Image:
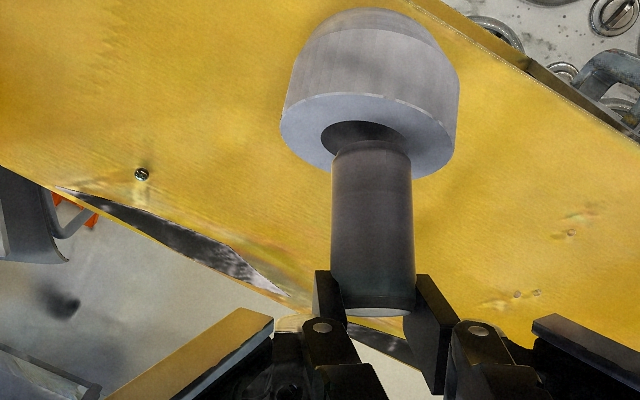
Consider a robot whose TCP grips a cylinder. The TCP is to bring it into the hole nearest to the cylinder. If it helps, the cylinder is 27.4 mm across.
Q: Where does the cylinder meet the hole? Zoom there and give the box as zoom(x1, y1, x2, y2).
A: zoom(240, 30, 550, 340)
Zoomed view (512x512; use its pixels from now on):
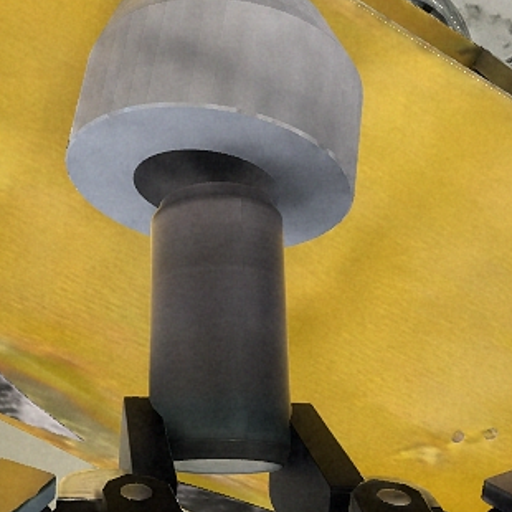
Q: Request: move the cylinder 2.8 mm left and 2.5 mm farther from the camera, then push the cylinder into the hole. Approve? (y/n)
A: No. Swing the cylinder's tail end 9° left and 3° closer to the camera, pivoting on its leading end. Then make that move, and push it straight in.
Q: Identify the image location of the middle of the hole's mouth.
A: (205, 189)
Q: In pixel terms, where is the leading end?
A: (216, 206)
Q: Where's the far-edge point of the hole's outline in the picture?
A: (200, 222)
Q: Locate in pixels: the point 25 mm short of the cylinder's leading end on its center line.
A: (218, 320)
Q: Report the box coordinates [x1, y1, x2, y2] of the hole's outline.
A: [133, 149, 280, 224]
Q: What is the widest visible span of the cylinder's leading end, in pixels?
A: 118
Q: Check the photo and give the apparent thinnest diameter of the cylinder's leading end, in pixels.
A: 49
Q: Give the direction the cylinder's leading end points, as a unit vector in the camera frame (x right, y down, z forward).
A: [0.02, -0.94, 0.33]
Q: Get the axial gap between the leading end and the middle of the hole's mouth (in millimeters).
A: 5.0
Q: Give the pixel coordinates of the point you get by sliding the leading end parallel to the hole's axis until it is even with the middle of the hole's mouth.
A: (219, 185)
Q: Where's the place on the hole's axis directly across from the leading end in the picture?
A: (202, 210)
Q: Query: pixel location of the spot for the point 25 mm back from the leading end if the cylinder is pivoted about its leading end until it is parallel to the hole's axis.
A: (198, 316)
